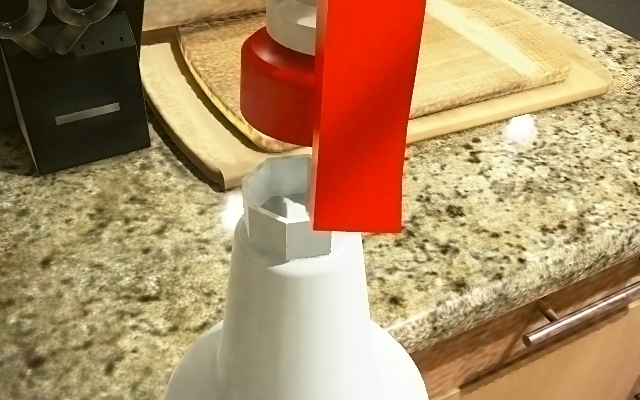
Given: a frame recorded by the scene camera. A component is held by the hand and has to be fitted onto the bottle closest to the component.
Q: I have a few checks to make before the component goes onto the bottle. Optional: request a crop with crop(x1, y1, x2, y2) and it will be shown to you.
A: crop(120, 0, 460, 340)
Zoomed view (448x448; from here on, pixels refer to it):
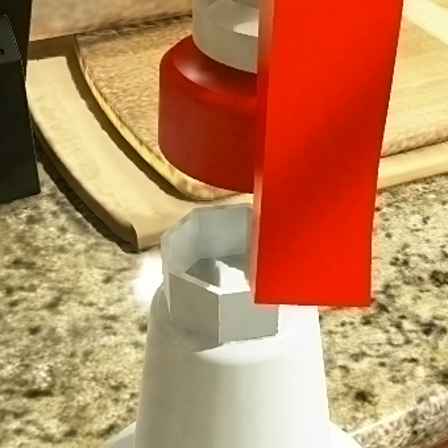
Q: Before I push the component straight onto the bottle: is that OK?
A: No. Swing the component's top 4 deg left and 2 deg towards the camera, pivoting on its bottom. Shift the component 3 mm left and 3 mm towards the camera. Then push it straight on.
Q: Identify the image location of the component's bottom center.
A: [255, 142]
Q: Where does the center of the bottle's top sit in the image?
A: [234, 245]
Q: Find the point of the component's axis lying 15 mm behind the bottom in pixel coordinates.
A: [263, 60]
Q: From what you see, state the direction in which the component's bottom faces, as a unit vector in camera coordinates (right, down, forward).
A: [-0.09, 0.80, 0.59]
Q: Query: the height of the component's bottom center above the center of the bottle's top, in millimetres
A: 20
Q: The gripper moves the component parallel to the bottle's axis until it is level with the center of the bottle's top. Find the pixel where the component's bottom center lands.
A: [253, 235]
